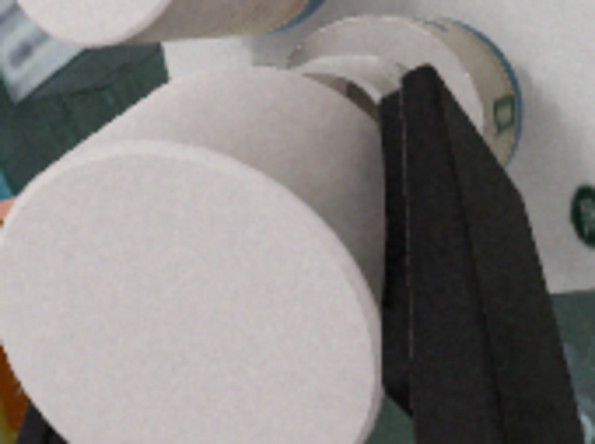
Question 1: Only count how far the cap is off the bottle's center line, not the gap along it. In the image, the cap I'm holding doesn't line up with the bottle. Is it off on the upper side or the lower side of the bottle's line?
lower

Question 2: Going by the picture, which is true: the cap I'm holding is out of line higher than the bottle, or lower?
lower

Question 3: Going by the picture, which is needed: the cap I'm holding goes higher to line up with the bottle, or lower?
higher

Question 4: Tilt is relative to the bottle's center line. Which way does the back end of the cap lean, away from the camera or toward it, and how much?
Toward the camera, 3 degrees.

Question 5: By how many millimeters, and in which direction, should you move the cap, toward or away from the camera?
3.5 mm away from the camera

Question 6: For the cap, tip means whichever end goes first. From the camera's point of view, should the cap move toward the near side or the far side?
Toward the far side.

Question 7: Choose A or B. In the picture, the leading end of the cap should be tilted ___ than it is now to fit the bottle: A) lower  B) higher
A

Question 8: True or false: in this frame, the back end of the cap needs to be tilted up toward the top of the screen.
True

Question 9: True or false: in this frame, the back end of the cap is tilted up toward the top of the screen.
False
